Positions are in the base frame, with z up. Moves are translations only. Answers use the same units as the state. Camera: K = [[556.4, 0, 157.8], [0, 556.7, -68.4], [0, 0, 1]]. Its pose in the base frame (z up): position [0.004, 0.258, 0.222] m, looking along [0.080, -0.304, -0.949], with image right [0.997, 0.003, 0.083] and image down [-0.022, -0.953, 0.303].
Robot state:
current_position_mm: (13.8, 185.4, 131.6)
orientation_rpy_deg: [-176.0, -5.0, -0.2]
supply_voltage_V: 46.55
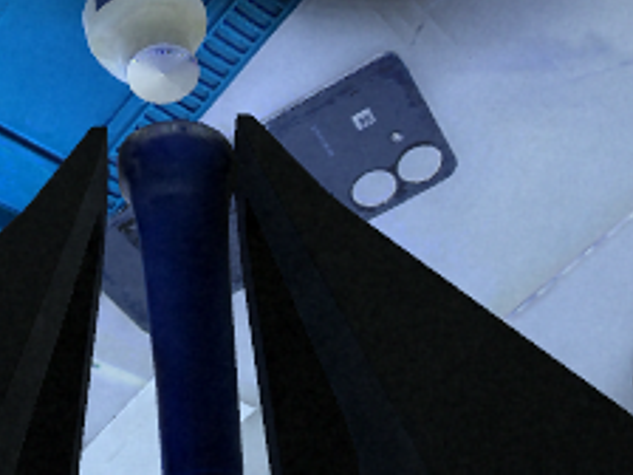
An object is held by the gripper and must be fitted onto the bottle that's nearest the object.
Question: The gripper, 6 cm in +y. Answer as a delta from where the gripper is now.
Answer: (0.0, 60.0, 0.0)
